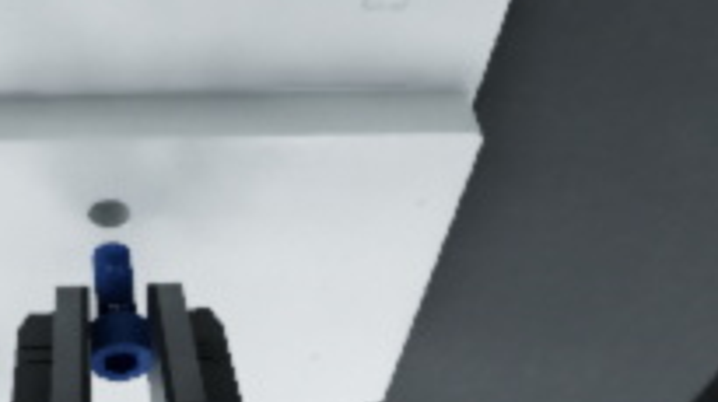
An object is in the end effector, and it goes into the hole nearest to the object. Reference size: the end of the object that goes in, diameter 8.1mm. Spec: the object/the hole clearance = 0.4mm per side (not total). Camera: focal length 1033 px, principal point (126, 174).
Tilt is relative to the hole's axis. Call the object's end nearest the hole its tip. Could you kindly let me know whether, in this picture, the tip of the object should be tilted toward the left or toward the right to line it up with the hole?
The tip should be tilted toward the right.

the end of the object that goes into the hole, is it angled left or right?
left

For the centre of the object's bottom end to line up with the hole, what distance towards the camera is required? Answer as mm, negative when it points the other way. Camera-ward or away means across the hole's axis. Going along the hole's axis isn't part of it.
3.8

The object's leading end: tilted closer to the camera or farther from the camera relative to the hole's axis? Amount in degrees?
3° farther
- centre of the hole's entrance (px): (109, 214)
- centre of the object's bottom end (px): (111, 253)
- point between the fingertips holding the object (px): (120, 343)
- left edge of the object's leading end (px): (91, 254)
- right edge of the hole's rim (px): (130, 213)
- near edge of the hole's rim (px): (108, 200)
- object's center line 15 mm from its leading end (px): (116, 309)
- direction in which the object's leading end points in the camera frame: [-0.08, -0.69, 0.72]

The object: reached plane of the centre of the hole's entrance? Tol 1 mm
no
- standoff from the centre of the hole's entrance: 7.5 mm
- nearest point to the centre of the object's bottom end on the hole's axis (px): (110, 242)
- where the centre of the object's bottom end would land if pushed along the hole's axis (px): (110, 225)
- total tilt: 4°
